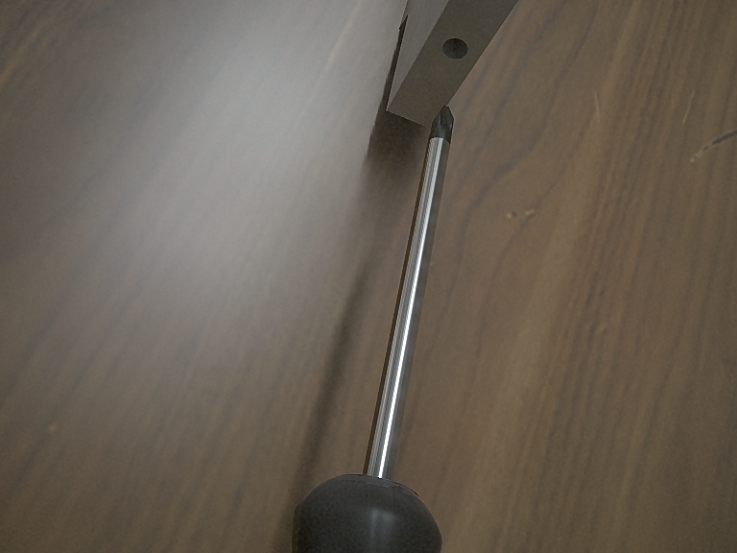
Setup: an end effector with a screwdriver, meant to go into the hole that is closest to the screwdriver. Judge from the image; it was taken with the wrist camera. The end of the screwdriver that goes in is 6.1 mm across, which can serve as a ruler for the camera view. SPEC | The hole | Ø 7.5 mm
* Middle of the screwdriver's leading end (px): (445, 107)

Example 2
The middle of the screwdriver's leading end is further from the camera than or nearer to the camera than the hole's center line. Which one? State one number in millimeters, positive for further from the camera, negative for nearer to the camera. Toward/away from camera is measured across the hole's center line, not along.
-2
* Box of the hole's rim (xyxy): [442, 38, 467, 58]
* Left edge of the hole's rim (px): (442, 46)
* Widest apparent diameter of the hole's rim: 25 px
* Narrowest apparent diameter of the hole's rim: 20 px
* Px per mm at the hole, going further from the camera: 2.8

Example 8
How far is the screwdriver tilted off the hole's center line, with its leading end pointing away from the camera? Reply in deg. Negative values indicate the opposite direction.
0.5
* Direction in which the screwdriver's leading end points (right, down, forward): [0.19, -0.84, 0.51]
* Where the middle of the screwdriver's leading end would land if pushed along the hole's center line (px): (456, 42)

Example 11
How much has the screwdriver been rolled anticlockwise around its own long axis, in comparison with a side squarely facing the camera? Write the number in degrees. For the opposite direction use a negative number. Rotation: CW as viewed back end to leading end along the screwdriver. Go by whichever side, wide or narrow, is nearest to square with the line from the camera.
-17.5
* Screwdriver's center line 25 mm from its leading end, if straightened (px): (433, 178)

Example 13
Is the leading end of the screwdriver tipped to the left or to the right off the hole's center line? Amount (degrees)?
0.8° right
